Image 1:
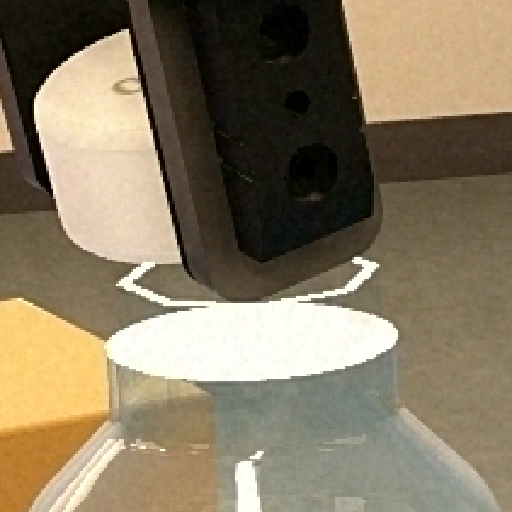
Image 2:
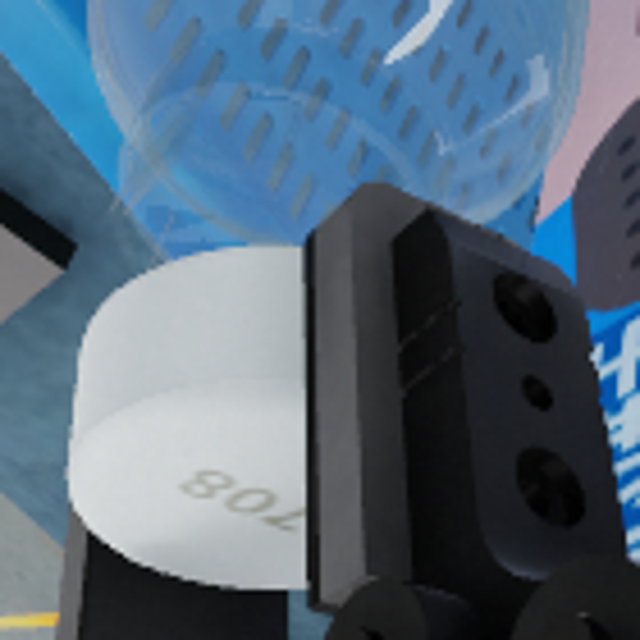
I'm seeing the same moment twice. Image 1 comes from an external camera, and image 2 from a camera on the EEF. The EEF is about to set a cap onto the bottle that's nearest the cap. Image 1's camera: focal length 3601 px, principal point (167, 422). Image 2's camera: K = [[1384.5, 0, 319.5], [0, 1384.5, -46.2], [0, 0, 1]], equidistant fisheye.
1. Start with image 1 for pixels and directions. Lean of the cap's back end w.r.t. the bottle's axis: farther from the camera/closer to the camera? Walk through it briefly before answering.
If it were straight, the cap would be seen about 78° from end-on
It's seen about 67° from end-on
Its back end leans 78 - 67 = 11° closer to the camera, so its leading end points farther from the camera
Final answer: closer
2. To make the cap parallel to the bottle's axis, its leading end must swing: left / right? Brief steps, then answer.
Leading end at (217, 196)
10 mm back along its center line: (198, 117)
If it were straight, that would be at (212, 110)
The difference has a component of 14.3 px left
At about 8.83 px/mm, that's 14.3 / 8.83 = 1.6 mm
Its back end leans asin(1.6 / 10) = 9° that way, so its leading end points right
Final answer: left
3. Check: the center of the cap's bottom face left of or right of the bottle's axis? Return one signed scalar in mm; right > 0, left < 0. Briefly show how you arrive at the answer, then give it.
Leading end at (217, 196), bottle at (247, 274)
Gap along the axis ≈ 10.2 mm
Pushed straight on, it lands at (221, 283)
Its miss has a component of 26.5 px left
Scale that way ≈ 8.65 px/mm
Offset = 26.5 / 8.65 = 3.1 mm
Final answer: -3.1
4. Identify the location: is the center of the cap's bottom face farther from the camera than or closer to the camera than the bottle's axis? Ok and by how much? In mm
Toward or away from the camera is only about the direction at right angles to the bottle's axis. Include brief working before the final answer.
Image 1: leading end at (217, 196), bottle at (247, 274)
Image 2: leading end at (272, 357), bottle at (252, 264)
Let g be the gap along the axis, d the offset away from image 1's camera, and s the offset to the right in image 1
s ≈ -3.1 mm
In image 1 it looks 9.1 mm out along the axis: 0.97 g + 0.24 d = 9.1
In image 2 it looks 4.8 mm across the axis (right is positive): -0.73 d - 0.68 s = 4.8
Solving: g = 10.3 mm, d = -3.7 mm
Final answer: 3.7 mm closer
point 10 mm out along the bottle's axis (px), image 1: (243, 190)
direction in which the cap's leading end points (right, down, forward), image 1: [0.22, 0.87, 0.45]
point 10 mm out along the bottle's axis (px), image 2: (224, 340)
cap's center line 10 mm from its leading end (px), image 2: (272, 447)
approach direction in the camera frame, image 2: [0.23, -0.56, 0.80]
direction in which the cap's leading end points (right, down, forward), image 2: [-0.02, -0.62, 0.79]
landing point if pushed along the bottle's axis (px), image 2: (298, 279)
